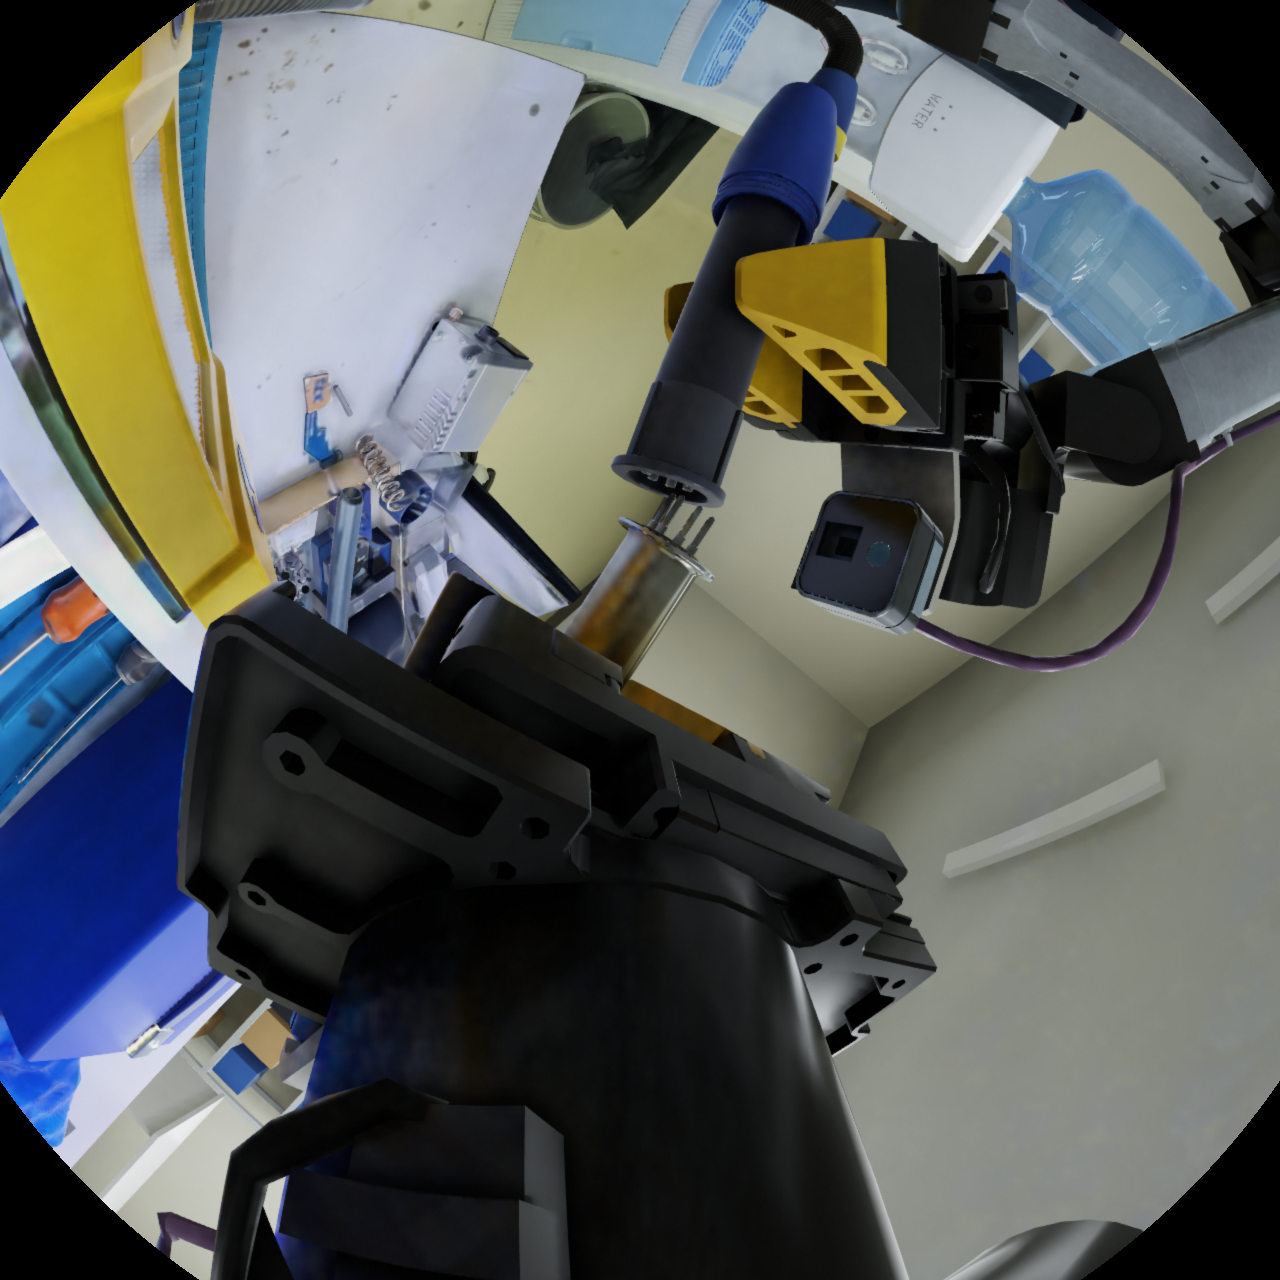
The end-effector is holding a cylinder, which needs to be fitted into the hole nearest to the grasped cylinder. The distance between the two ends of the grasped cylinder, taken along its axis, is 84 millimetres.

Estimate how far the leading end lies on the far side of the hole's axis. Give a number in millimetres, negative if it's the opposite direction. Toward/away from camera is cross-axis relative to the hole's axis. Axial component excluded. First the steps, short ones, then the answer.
Leading end at [694, 506], hole at [666, 486]
Gap along the axis ≈ 2.0 mm
Pushed straight in, it lands at [696, 499]
Its miss has a component of 2.2 px away from the camera
Scale that way ≈ 0.74 px/mm
Offset = 2.2 / 0.74 = 3.0 mm
=> 3.0

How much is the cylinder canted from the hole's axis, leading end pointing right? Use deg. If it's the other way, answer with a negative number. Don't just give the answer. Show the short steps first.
Leading end at [694, 506]
30 mm back along its center line: [630, 604]
If it were straight, that would be at [655, 616]
The difference has a component of 28.1 px left
At about 3.91 px/mm, that's 28.1 / 3.91 = 7.2 mm
Its rear end leans asin(7.2 / 30) = 14° that way, so its leading end points right
=> 14
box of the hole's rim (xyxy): [627, 470, 707, 502]
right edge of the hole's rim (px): [706, 500]
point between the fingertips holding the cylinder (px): [574, 678]
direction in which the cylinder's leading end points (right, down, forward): [0.55, -0.83, -0.08]
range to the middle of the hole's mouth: 13.7 cm
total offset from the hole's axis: 8.8 mm
